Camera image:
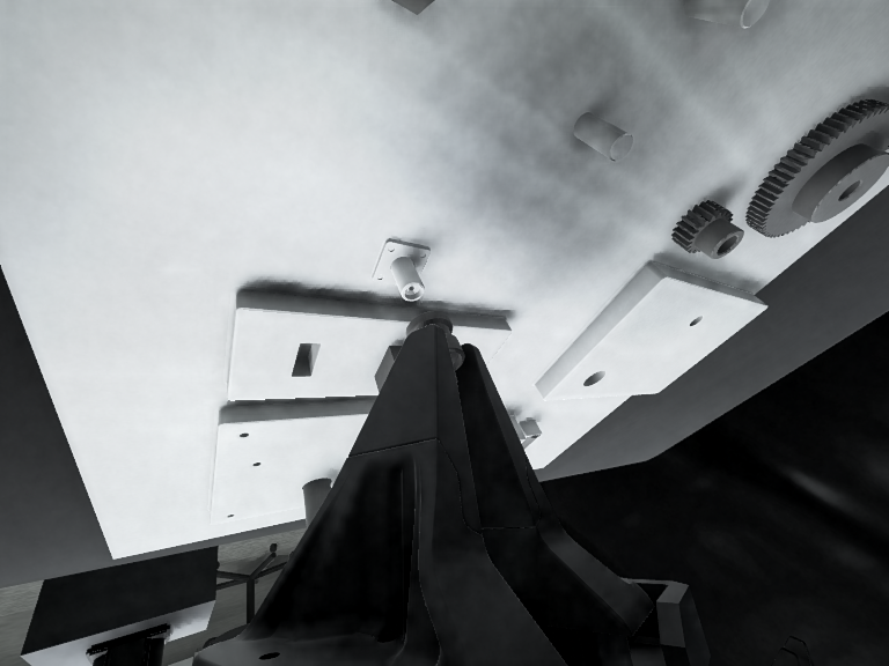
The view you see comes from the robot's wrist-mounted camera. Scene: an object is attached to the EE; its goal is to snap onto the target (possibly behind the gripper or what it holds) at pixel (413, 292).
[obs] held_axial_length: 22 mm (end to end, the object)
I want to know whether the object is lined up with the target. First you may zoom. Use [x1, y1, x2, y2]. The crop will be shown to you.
[360, 240, 480, 360]
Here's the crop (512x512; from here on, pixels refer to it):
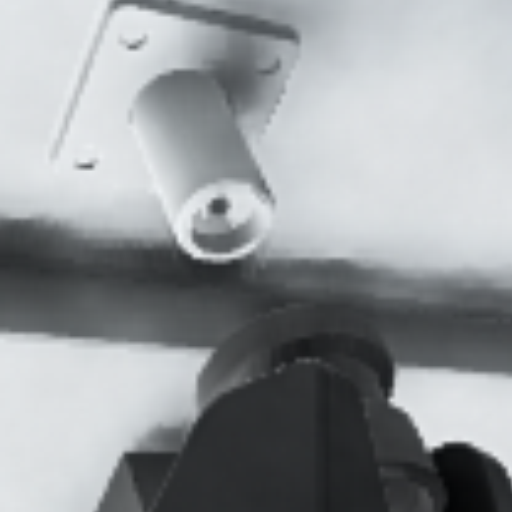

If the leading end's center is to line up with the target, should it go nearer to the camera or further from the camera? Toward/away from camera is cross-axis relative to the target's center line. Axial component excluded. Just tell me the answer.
nearer

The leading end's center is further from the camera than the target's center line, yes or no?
yes

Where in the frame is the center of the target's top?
[228, 223]

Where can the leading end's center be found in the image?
[289, 372]

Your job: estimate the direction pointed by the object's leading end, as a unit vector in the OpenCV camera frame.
[-0.33, -0.72, 0.61]

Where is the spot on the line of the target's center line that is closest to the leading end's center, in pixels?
[287, 356]

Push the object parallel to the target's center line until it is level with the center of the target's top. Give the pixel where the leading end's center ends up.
[230, 239]
